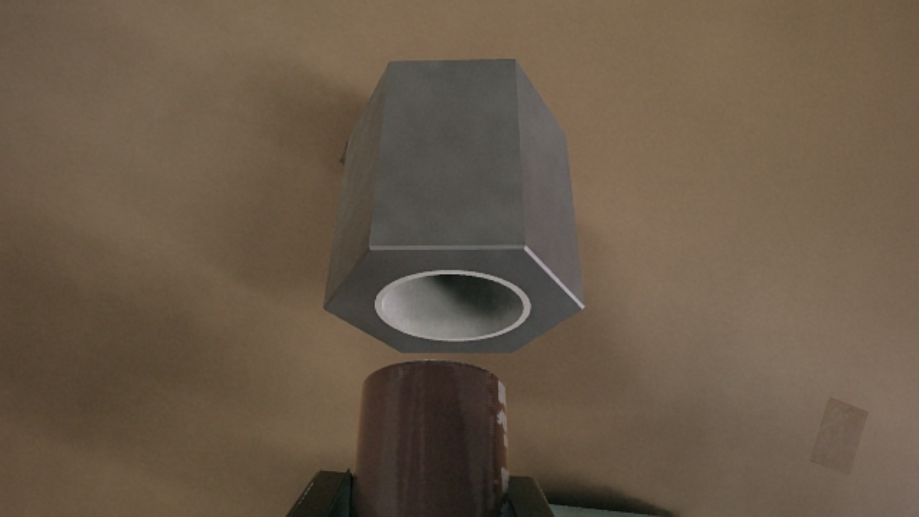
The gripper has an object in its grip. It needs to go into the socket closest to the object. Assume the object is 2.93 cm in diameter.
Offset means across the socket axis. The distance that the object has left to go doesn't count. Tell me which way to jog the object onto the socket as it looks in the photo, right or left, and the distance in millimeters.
Right, 4 millimeters
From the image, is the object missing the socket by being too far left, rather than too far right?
Yes
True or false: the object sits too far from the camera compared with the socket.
False
